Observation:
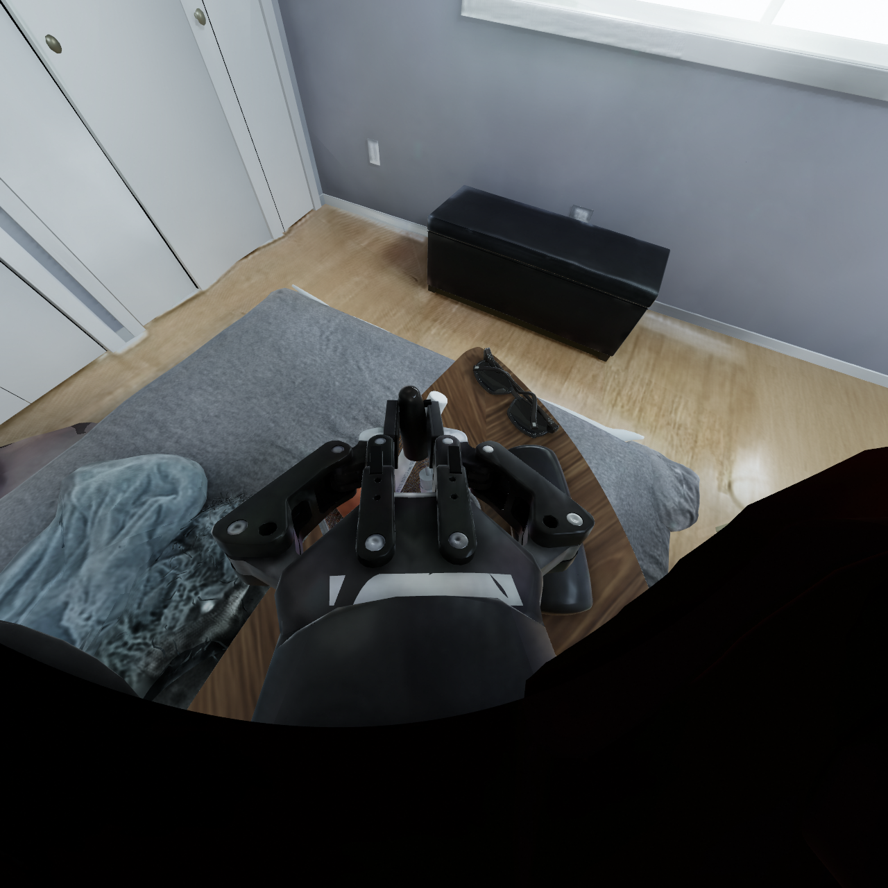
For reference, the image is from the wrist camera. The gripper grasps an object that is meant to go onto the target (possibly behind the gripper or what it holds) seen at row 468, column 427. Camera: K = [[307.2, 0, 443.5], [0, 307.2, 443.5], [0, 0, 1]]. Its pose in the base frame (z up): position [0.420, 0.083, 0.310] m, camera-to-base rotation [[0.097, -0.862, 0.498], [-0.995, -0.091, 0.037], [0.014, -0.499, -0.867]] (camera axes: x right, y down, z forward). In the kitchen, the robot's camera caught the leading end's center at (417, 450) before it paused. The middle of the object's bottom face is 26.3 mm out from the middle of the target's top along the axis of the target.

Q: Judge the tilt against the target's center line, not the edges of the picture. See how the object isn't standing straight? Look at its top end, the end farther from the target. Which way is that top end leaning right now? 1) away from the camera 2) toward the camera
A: 1
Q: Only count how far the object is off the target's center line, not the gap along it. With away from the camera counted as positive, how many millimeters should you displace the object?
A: -1 mm
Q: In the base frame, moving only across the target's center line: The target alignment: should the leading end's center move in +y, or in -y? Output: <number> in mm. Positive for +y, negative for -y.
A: -6
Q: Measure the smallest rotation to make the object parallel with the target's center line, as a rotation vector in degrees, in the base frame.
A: [3, -11, 0]
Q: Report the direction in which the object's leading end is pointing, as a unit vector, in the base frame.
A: [-0.19, -0.05, -0.98]
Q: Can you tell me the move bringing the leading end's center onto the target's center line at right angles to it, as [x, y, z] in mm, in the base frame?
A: [0.0, -6.3, 0.0]
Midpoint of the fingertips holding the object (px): (413, 415)
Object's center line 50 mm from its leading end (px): (409, 393)
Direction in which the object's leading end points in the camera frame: [0.02, 0.66, 0.75]
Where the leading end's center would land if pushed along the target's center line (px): (419, 467)
